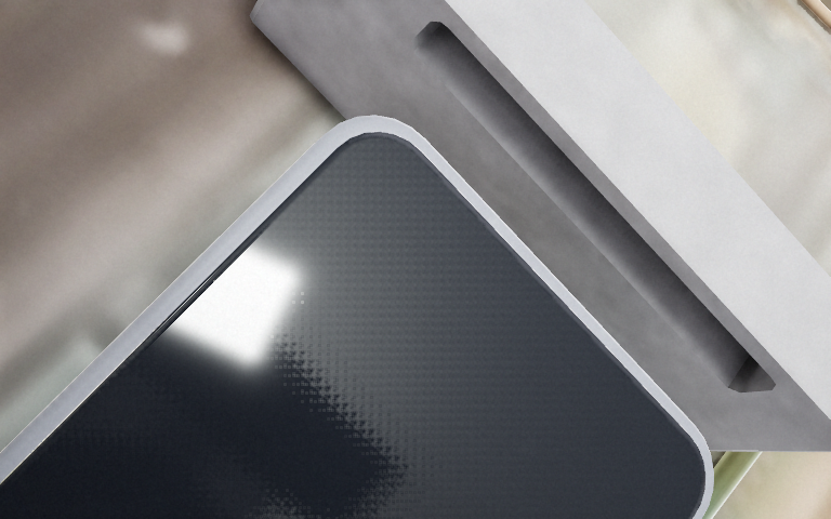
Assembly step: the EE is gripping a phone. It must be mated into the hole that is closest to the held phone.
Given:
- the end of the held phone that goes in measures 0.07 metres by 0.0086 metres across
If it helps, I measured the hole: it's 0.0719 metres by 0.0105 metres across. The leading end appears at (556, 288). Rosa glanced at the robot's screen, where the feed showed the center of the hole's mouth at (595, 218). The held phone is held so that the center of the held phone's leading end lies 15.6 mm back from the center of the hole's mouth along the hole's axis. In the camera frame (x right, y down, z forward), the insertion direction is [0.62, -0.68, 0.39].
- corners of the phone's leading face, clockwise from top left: (384, 123), (405, 107), (724, 450), (686, 444)
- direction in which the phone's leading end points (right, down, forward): [0.65, -0.70, 0.31]
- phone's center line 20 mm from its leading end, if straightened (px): (464, 402)
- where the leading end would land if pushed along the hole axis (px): (620, 209)
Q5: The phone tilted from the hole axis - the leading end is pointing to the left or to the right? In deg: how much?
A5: right, 1.3 degrees
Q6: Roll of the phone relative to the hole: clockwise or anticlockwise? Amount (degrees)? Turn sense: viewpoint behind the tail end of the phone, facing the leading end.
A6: clockwise, 1.5 degrees
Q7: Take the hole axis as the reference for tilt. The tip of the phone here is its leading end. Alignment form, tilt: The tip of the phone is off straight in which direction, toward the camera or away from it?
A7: The tip is off straight by 4.8° toward the camera.
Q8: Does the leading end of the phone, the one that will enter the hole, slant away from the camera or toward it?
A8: toward
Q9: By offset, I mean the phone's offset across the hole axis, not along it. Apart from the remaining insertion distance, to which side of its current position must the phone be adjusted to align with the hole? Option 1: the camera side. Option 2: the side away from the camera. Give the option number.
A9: 2
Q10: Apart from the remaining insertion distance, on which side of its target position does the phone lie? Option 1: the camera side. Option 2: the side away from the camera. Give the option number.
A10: 1
